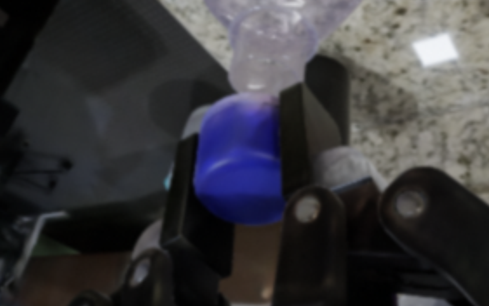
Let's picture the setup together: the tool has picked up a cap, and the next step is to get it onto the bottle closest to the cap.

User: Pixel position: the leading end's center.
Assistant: (252, 131)
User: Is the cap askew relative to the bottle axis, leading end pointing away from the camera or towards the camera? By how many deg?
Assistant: 14 deg away
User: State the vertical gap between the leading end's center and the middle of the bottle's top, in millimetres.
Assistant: 23
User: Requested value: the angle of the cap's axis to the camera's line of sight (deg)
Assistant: 44
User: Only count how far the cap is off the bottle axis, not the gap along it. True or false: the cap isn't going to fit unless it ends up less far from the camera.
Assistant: False
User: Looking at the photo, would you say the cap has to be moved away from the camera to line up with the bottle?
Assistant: Yes
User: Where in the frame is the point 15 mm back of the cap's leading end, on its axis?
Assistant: (251, 170)
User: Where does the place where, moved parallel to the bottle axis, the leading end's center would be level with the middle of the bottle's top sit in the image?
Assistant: (263, 72)
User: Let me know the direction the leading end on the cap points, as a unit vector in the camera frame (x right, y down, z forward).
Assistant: [0.07, -0.61, 0.79]
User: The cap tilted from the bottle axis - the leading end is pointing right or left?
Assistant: Left
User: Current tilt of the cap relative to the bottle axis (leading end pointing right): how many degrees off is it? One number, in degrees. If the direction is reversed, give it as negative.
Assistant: -6
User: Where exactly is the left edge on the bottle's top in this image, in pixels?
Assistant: (227, 74)
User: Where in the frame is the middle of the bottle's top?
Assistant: (265, 80)
